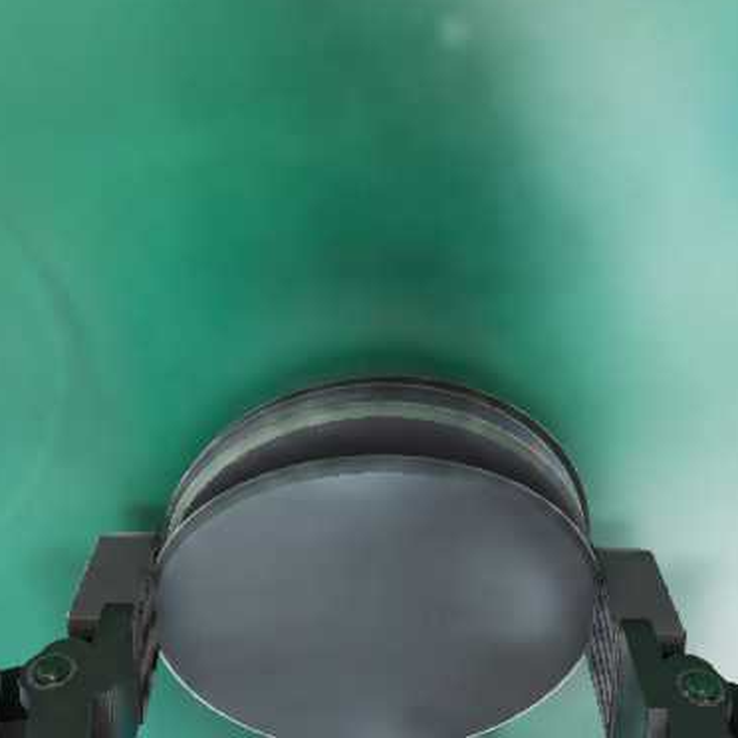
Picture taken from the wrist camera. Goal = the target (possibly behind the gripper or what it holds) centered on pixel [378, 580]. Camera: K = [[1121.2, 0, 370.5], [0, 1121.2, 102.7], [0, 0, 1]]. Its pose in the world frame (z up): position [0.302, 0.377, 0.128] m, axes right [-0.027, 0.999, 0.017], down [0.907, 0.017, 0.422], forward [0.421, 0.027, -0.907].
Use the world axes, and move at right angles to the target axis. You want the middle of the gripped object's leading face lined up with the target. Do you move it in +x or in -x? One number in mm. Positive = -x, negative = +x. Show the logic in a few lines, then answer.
Move right ≈ 0.5 mm, along [-0.05, 1.00, 0.00]
Move away from the camera ≈ 2.8 mm, along [1.00, 0.05, 0.00]
x: 0.5 × -0.05 + 2.8 × 1.0 = 2.8 mm
Final answer: -2.8

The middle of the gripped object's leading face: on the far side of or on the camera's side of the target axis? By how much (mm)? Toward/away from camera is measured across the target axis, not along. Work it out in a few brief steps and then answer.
Leading end at [375, 606], target at [378, 580]
Gap along the axis ≈ 7.0 mm
Pushed straight on, it lands at [374, 567]
Its miss has a component of 13.7 px towards the camera
Scale that way ≈ 4.94 px/mm
Offset = 13.7 / 4.94 = 2.8 mm
Final answer: 2.8 mm to the camera's side

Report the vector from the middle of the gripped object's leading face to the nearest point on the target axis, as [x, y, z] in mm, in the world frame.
[2.7, 0.7, 0.0]

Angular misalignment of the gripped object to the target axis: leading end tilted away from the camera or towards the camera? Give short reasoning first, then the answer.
Leading end at [375, 606]
10 mm back along its center line: [376, 673]
If it were straight, that would be at [376, 668]
The difference has a component of 5.3 px away from the camera
At about 5.19 px/mm, that's 5.3 / 5.19 = 1.0 mm
Its back end leans asin(1.0 / 10) = 6° that way, so its leading end points towards the camera
Final answer: Towards

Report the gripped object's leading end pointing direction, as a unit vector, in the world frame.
[-0.10, 0.00, -0.99]

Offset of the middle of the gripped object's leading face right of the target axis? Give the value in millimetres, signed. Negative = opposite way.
-0.5
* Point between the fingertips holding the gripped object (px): [375, 575]
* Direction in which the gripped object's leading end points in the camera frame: [-0.02, -0.51, 0.86]
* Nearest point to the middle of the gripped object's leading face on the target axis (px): [379, 620]
